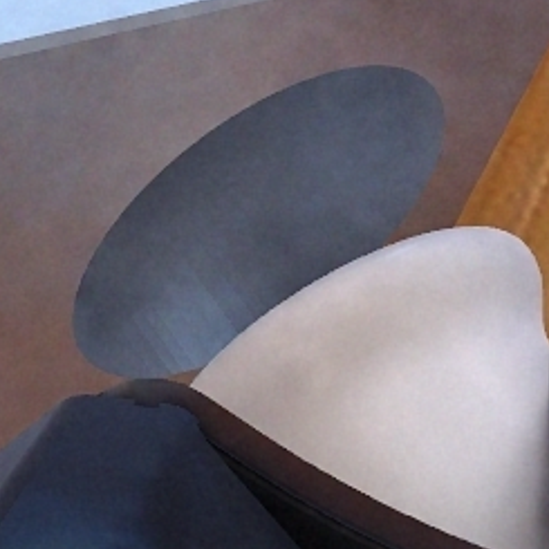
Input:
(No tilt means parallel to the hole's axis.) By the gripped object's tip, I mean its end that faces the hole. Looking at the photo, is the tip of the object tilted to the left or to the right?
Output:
To the right.

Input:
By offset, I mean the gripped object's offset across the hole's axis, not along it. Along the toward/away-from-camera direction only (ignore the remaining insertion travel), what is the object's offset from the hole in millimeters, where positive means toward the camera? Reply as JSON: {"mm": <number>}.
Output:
{"mm": -6.8}

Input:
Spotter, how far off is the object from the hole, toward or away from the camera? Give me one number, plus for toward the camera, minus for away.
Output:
-6.8 mm

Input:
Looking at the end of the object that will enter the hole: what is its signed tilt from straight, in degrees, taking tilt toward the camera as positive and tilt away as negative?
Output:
2°
